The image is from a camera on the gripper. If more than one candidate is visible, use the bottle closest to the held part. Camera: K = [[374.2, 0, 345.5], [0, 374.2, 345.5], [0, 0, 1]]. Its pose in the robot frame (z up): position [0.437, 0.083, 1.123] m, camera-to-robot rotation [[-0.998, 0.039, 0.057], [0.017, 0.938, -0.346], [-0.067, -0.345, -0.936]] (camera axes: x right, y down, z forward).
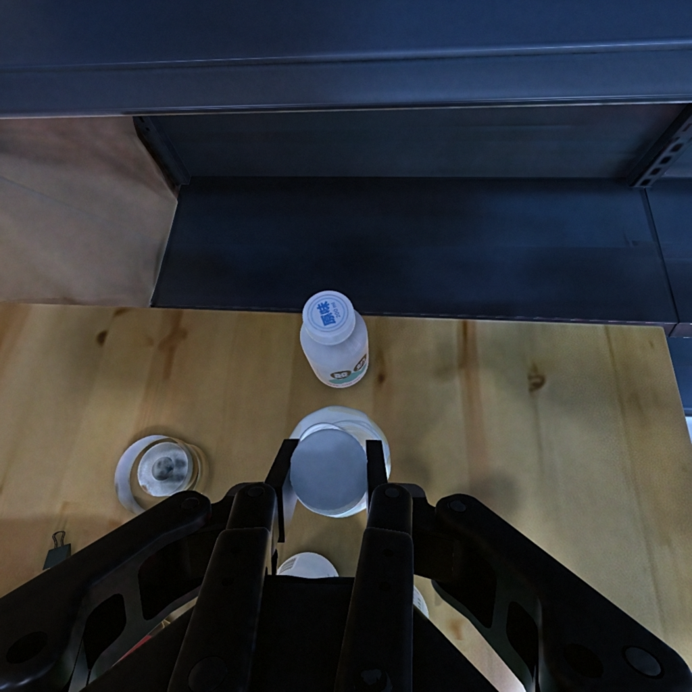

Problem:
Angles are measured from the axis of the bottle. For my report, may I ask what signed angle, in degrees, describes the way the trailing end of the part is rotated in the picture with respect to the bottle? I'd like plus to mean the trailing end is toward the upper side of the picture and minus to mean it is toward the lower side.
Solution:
+9°
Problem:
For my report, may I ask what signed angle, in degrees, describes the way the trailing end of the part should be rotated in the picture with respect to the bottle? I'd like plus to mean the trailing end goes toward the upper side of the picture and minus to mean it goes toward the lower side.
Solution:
-9°
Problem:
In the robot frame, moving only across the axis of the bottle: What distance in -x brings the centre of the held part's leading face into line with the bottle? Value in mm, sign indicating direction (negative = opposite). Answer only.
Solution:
-6
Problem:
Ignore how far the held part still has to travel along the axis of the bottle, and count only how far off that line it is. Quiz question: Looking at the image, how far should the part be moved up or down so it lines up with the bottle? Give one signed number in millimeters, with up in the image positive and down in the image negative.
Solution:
+11 mm
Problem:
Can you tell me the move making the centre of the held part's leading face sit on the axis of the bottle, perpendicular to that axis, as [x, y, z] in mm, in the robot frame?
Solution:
[5.7, -11.3, 0.0]
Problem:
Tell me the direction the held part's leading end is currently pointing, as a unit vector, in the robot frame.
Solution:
[0.01, 0.16, -0.99]
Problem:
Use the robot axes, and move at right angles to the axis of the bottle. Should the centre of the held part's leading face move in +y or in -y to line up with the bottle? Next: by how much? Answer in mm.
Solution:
11 mm -y
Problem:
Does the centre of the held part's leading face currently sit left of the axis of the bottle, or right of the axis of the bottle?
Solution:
Right
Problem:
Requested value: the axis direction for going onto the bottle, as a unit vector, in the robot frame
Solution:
[0.00, 0.00, -1.00]
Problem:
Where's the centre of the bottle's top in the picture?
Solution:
(323, 449)
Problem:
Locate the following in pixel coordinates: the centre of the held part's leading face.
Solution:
(331, 474)
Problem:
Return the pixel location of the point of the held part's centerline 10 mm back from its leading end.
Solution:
(329, 469)
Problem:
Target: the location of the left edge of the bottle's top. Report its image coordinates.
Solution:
(296, 449)
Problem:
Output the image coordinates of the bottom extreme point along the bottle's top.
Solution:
(322, 478)
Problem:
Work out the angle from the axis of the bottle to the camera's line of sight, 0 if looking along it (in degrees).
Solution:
9
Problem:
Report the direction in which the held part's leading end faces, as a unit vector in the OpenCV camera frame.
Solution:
[0.06, 0.49, 0.87]
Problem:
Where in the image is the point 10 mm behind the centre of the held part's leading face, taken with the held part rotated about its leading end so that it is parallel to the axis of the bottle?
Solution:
(329, 473)
